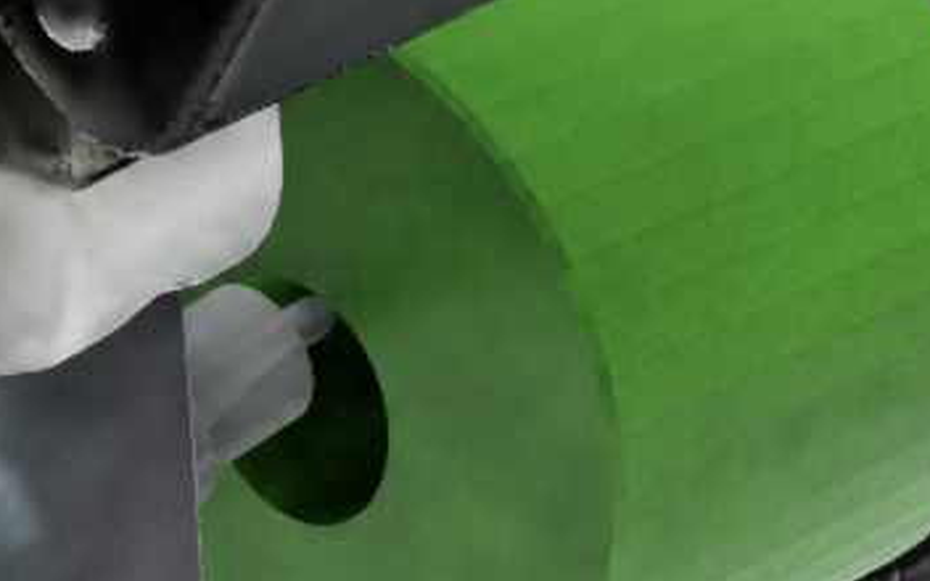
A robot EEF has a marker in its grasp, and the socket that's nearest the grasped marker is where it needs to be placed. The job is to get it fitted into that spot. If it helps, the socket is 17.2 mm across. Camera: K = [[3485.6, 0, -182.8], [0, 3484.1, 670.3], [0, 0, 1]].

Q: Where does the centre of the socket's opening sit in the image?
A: (292, 402)
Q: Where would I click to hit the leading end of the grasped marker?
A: (327, 307)
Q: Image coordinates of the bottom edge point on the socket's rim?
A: (343, 522)
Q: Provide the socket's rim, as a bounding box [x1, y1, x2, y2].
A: [201, 276, 388, 524]
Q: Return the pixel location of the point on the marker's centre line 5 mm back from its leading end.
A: (273, 342)
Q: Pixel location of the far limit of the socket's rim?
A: (216, 433)
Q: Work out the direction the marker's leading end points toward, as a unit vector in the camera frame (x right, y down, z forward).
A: [0.75, -0.48, 0.46]
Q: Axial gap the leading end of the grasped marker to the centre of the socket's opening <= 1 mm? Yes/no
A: yes
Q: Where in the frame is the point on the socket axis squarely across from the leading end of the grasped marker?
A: (283, 405)
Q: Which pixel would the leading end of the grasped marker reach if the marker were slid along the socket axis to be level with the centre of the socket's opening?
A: (336, 303)
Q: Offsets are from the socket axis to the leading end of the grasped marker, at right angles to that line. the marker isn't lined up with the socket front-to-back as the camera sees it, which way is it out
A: forward, toward the camera
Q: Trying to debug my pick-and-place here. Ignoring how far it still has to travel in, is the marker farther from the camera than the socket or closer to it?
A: Closer
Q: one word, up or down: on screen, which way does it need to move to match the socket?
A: down
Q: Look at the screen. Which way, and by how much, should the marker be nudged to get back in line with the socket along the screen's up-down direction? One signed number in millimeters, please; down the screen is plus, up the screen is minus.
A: +4.7 mm
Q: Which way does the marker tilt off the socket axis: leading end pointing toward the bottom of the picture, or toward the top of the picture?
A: up
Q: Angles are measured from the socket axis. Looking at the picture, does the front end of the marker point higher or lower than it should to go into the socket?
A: higher
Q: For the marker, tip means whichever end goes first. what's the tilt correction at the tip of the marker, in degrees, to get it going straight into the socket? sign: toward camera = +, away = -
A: -3°
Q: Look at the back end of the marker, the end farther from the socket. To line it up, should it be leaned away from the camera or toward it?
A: Toward it
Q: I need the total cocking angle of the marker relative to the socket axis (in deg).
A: 9°
